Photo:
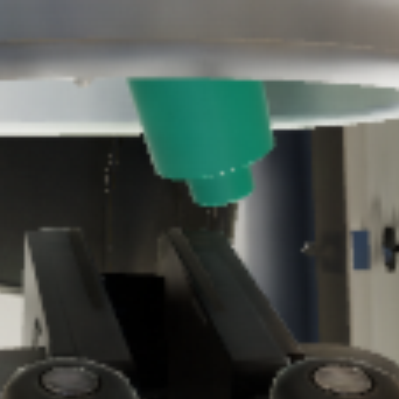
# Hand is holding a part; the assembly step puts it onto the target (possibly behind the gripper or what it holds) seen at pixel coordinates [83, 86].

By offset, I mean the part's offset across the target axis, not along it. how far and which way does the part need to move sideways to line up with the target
3.8 mm left
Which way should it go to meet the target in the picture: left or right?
Left
